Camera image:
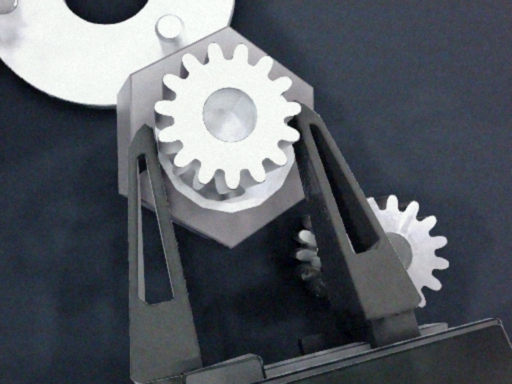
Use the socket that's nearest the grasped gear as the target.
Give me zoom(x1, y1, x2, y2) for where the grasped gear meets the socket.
zoom(80, 10, 330, 260)
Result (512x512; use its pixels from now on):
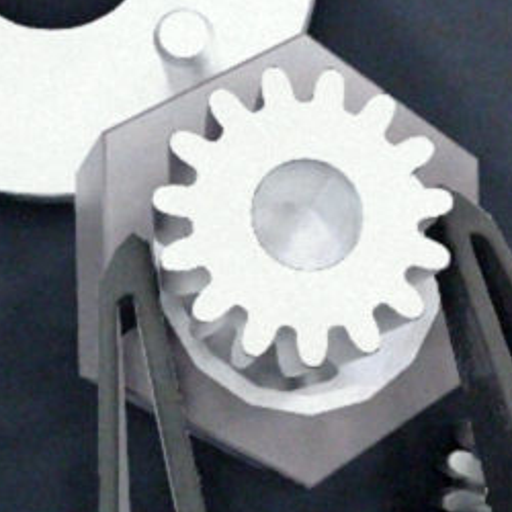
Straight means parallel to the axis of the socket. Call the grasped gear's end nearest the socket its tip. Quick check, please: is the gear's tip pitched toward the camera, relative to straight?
No
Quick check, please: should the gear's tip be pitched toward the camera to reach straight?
Yes
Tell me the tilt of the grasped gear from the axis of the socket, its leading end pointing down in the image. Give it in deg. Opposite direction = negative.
8
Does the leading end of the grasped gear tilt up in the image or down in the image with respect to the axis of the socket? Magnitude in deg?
down, 8 deg
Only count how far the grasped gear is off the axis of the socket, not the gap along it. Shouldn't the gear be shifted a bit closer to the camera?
No
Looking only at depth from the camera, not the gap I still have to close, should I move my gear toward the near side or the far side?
Toward the far side.
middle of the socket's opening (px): (307, 261)
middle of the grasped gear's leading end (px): (286, 248)
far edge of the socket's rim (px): (423, 227)
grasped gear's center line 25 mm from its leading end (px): (307, 215)
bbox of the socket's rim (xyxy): [173, 125, 426, 394]
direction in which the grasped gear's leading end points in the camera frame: [-0.19, 0.05, 0.98]
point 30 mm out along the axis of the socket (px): (378, 242)
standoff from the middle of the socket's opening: 7.0 mm
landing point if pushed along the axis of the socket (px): (273, 252)
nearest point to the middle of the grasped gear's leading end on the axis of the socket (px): (322, 257)
